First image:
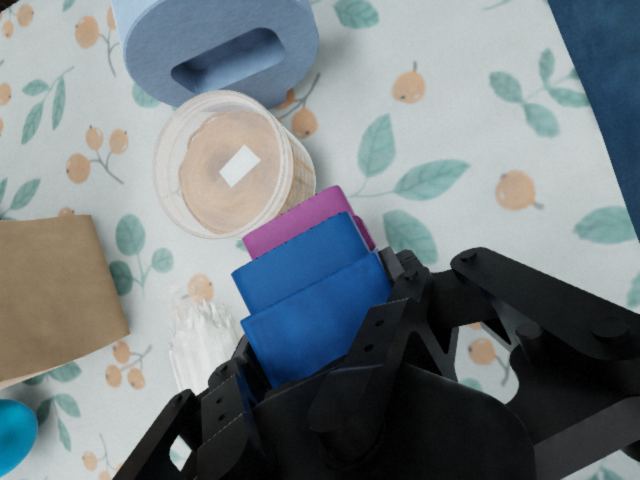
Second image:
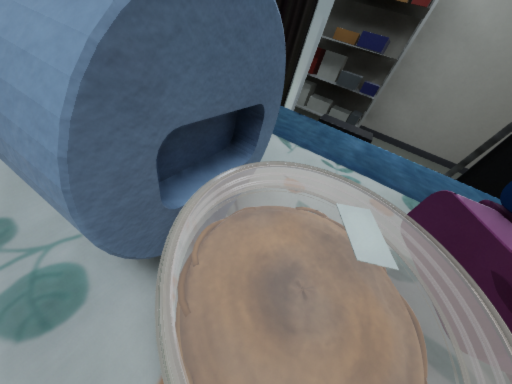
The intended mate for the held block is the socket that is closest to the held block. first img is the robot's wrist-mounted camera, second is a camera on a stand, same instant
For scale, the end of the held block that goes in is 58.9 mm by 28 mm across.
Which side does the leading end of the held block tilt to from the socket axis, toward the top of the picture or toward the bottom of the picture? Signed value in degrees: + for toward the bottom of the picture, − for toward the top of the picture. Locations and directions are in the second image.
+5

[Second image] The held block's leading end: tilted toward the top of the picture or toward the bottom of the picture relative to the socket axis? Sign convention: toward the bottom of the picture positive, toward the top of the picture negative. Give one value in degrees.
+5

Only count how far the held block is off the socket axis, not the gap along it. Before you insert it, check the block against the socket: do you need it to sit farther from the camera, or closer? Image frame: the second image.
Closer

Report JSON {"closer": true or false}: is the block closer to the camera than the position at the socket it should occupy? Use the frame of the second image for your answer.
{"closer": false}

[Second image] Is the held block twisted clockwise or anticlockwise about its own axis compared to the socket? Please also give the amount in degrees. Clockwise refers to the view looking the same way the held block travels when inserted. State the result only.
clockwise, 3 degrees

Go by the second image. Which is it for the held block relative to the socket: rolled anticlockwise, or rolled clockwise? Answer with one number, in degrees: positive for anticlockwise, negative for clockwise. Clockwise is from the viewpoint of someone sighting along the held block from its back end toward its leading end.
-3

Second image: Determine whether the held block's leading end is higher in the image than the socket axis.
yes

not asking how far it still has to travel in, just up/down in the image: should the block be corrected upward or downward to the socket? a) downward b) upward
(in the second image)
a

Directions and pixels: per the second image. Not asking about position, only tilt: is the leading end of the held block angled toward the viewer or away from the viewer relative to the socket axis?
toward

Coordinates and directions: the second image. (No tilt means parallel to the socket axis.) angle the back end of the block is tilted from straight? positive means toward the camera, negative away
-11°
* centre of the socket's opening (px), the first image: (229,64)
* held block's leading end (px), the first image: (292,213)
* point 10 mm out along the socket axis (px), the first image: (233,81)
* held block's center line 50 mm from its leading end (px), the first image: (335,297)
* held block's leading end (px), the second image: (448,253)
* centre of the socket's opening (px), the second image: (224,150)
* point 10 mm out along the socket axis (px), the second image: (243,161)
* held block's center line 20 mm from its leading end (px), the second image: (504,277)
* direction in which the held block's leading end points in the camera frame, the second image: [-0.91, -0.40, 0.07]
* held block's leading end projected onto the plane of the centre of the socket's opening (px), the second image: (240,144)
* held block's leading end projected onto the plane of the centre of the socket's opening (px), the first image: (250,56)
